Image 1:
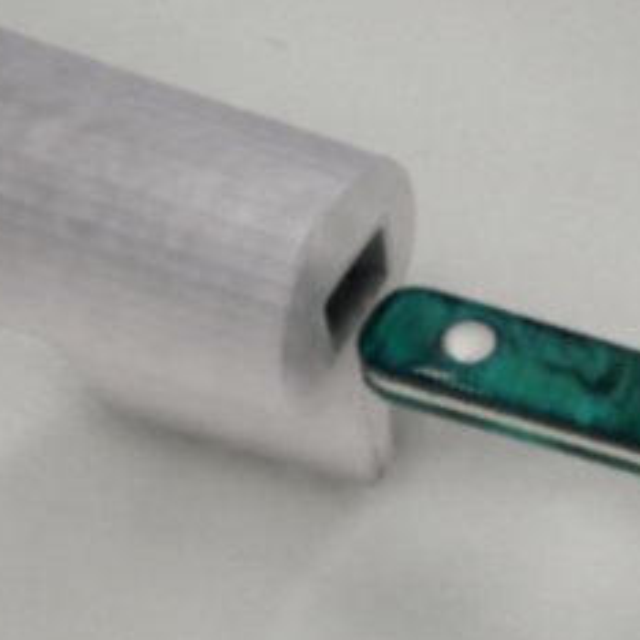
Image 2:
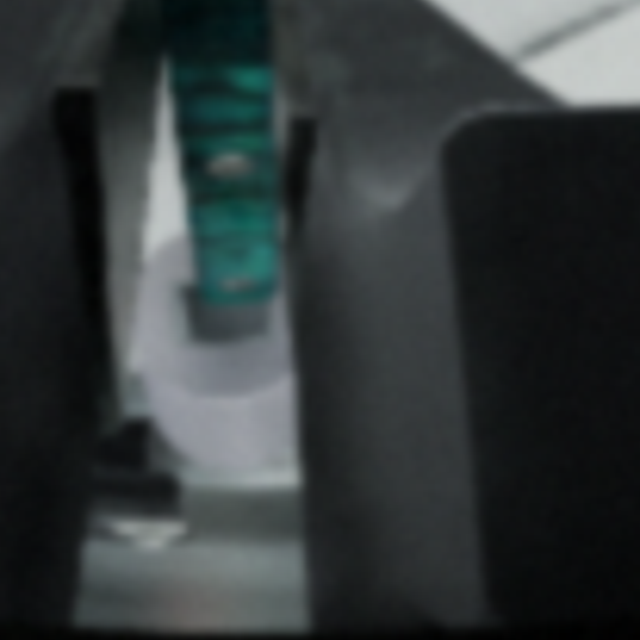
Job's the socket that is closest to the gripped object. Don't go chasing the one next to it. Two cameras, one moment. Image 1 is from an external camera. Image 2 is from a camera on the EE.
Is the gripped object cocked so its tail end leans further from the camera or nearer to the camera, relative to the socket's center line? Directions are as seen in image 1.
nearer

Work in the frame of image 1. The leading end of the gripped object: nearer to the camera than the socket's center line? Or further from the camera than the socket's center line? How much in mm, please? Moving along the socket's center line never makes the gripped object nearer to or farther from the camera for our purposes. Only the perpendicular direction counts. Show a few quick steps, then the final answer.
Image 1: leading end at (370, 333), socket at (358, 289)
Image 2: leading end at (237, 282), socket at (222, 310)
Let g be the gap along the axis, d the offset away from image 1's camera, and s the offset downward in image 1
s ≈ 4.4 mm
In image 1 it looks 2.7 mm out along the axis: 0.94 g + 0.35 d - 0.01 s = 2.7
In image 2 it looks 4.2 mm out along the axis: 0.34 g + 0.82 d + 0.46 s = 4.2
Solving: g = 2.3 mm, d = 1.7 mm
Final answer: 1.7 mm further

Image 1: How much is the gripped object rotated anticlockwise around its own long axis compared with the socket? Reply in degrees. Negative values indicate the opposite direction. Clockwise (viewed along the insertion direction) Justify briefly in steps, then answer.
Across its leading end, its midline runs from (348, 366) to (389, 303)
Matched to the socket, that would run from (348, 365) to (389, 303)
So it's rolled about 1° anticlockwise
Final answer: 1

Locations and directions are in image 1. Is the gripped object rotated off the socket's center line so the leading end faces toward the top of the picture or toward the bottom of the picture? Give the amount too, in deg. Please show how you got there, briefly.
Leading end at (370, 333)
20 mm back along its center line: (536, 383)
If it were straight, that would be at (536, 385)
The difference has a component of 2.1 px toward the top of the picture
At about 8.59 px/mm, that's 2.1 / 8.59 = 0.2 mm
Its tail end leans asin(0.2 / 20) = 1° that way, so its leading end points toward the bottom of the picture
Final answer: 1° down

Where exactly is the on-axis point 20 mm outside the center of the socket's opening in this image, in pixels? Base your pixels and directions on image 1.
(528, 343)

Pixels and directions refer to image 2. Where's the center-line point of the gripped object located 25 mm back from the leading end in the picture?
(233, 226)

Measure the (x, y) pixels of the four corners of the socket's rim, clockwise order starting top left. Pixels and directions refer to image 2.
(179, 284), (262, 279), (266, 336), (181, 342)

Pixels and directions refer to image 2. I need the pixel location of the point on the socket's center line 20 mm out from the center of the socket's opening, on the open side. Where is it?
(215, 264)

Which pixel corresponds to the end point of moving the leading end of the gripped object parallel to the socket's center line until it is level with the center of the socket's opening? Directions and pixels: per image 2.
(238, 287)

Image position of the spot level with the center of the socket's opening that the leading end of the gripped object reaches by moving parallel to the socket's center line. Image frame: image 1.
(350, 327)

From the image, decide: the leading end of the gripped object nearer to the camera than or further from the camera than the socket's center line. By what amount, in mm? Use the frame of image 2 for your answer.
3.7 mm further

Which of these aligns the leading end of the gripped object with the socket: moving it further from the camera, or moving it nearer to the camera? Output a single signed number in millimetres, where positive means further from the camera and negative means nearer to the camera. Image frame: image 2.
-3.7
